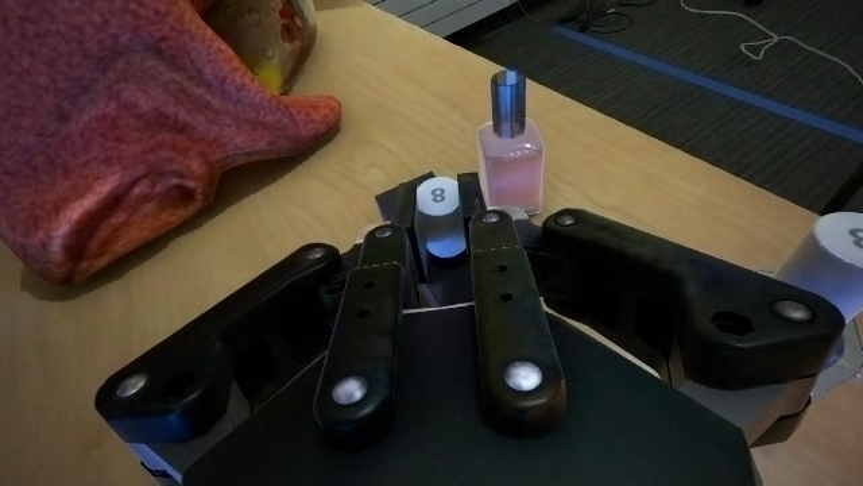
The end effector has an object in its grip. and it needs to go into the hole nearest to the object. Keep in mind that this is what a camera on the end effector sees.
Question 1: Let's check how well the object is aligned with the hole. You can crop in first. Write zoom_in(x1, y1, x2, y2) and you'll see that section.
zoom_in(370, 170, 540, 340)
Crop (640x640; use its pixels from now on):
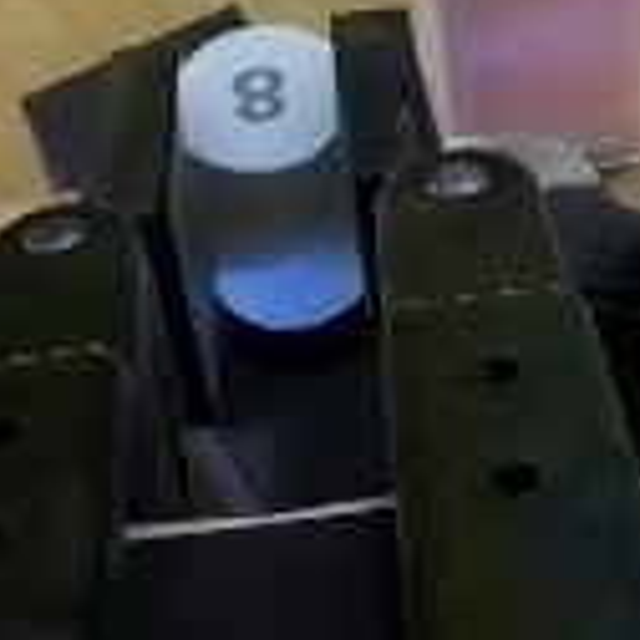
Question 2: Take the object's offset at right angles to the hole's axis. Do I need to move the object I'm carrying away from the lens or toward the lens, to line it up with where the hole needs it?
I need to move it toward the lens.
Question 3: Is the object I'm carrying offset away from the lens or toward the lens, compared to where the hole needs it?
It's offset away from the lens.
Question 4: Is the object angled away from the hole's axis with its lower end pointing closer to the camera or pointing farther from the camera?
Farther
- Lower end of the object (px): [292, 256]
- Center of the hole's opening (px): [305, 301]
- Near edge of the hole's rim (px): [319, 372]
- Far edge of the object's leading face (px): [278, 188]
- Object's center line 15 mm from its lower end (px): [275, 174]
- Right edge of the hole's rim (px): [394, 283]
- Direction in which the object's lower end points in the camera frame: [0.14, 0.52, 0.84]
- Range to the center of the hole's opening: 16.4 cm
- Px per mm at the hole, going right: 9.5
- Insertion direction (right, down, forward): [0.16, 0.64, 0.75]
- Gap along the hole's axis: 0.004 m
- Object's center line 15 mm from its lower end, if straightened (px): [271, 156]
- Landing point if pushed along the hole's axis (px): [296, 278]
